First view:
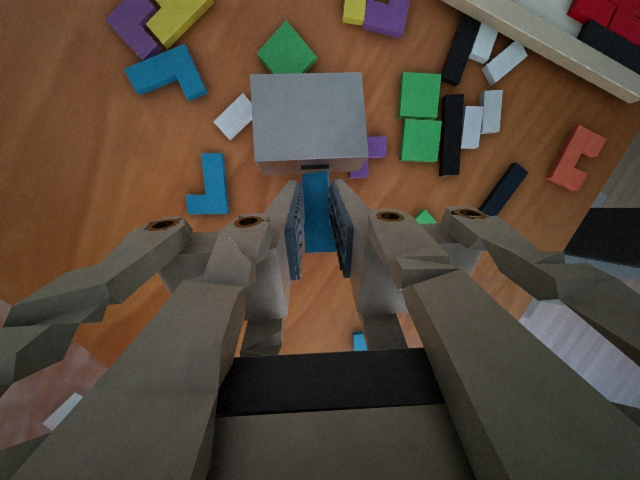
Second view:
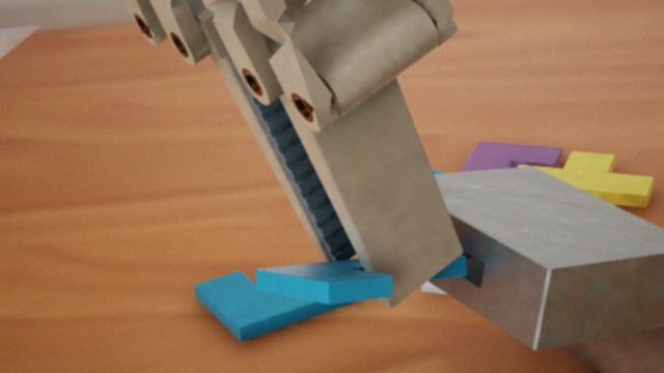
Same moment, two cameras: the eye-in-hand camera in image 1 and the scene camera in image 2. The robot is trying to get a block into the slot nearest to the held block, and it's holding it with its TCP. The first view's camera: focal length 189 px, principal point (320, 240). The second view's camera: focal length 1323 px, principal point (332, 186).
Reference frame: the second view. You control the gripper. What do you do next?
Twist the block 17 deg clockwise, as seen from its tail end. Then guide it straight in.
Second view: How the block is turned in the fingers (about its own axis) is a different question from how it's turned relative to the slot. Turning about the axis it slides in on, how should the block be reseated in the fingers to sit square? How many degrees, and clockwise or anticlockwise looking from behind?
16 degrees clockwise
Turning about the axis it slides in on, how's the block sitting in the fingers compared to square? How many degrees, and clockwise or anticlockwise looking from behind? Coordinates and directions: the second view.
16 degrees anticlockwise
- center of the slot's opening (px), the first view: (315, 167)
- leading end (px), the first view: (315, 173)
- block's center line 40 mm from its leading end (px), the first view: (318, 243)
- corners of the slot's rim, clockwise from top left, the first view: (300, 165), (329, 164), (328, 168), (301, 169)
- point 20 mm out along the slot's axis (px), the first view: (317, 201)
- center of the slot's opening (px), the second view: (460, 262)
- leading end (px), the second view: (446, 263)
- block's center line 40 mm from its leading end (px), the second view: (292, 280)
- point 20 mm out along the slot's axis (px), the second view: (388, 272)
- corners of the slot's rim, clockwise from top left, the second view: (441, 237), (485, 263), (480, 288), (437, 261)
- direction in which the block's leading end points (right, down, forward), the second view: [0.85, -0.06, 0.52]
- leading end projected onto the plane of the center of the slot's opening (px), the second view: (460, 261)
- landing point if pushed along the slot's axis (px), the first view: (314, 166)
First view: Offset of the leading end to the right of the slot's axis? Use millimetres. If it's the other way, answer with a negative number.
-0.2
